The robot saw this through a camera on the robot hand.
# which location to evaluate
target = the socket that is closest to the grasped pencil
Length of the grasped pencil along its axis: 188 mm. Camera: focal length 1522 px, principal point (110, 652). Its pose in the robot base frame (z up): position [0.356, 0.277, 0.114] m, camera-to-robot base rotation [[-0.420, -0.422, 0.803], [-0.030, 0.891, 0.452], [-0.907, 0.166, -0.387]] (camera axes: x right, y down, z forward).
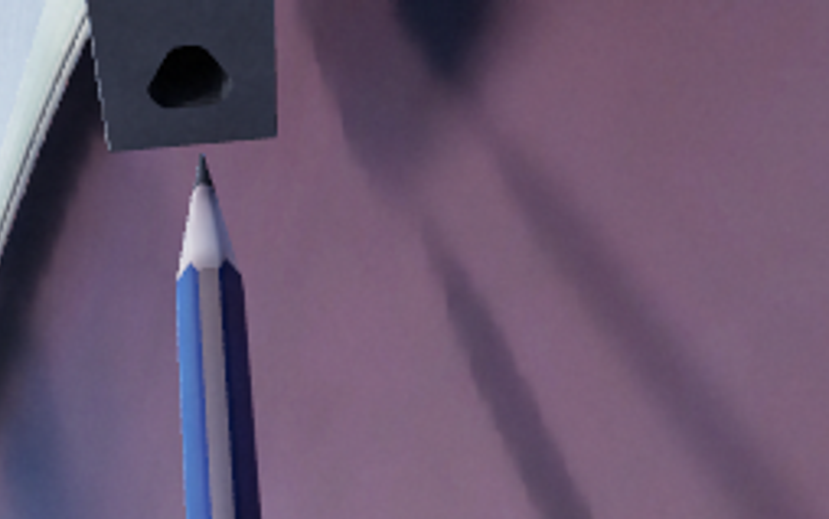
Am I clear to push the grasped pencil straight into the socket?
No. Tilt the grasped pencil's back end 5° further from the camera, pivoting on its leading end. Shift the grasped pencil 1.0 mm to the left and 8.7 mm nearer to the camera. Then push it straight in.
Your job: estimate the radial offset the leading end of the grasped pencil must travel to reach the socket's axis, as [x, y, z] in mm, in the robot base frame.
[-4.0, -6.7, 3.9]
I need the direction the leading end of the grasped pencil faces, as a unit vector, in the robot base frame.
[0.77, -0.54, -0.33]
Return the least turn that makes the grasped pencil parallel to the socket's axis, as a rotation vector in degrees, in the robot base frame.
[-2, 0, -4]
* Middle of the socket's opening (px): (189, 80)
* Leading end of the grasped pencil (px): (201, 155)
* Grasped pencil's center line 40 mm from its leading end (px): (218, 439)
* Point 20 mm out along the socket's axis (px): (195, 226)
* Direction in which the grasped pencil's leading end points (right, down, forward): [-0.01, -0.86, 0.50]
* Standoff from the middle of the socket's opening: 2.3 mm
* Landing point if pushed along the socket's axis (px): (200, 139)
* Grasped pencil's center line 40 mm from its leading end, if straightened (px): (215, 458)
